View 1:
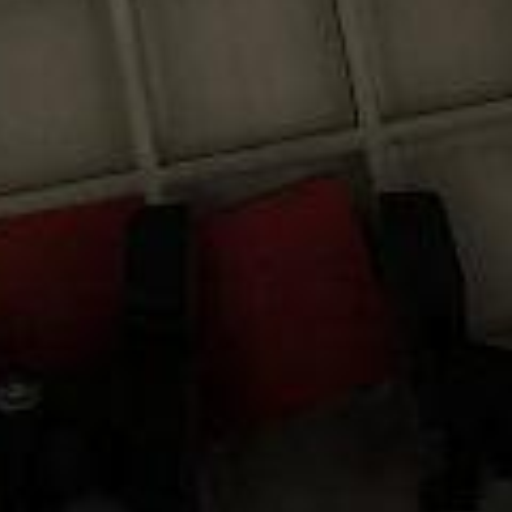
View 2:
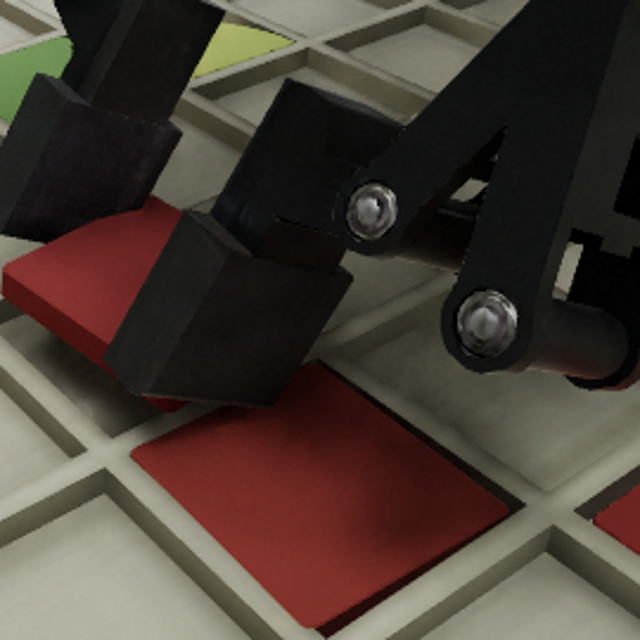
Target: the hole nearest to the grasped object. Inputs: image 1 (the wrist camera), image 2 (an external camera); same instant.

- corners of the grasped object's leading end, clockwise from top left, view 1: [144, 235], [337, 166], [407, 362], [213, 432]
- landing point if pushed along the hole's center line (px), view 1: [273, 292]
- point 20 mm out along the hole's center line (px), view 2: [136, 178]
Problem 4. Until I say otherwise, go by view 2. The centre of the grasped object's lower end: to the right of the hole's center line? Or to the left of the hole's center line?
right
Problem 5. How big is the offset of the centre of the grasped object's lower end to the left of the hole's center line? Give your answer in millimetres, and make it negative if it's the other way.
-2.7
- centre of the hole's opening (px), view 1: [284, 273]
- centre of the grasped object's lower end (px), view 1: [275, 298]
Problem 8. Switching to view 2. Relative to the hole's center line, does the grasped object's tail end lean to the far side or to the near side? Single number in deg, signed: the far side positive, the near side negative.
0
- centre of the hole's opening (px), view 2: [131, 327]
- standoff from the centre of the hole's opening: 3.4 mm
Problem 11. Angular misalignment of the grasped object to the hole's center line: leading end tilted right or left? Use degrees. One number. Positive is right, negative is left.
-6
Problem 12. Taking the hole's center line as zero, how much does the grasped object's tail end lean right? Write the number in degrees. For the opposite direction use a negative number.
6
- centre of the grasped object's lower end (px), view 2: [156, 305]
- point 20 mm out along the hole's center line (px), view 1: [301, 313]
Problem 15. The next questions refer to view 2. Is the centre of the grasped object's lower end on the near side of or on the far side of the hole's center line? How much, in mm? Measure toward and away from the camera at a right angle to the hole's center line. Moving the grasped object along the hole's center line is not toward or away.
near side, 0.1 mm
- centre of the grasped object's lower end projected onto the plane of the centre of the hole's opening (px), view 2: [155, 329]
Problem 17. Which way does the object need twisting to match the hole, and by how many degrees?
Clockwise, 9°
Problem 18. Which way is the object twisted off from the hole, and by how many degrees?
Counterclockwise, 9°
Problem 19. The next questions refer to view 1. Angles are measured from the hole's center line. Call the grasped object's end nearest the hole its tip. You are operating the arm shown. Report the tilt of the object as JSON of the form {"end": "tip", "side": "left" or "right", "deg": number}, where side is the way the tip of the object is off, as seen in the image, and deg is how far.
{"end": "tip", "side": "right", "deg": 3}
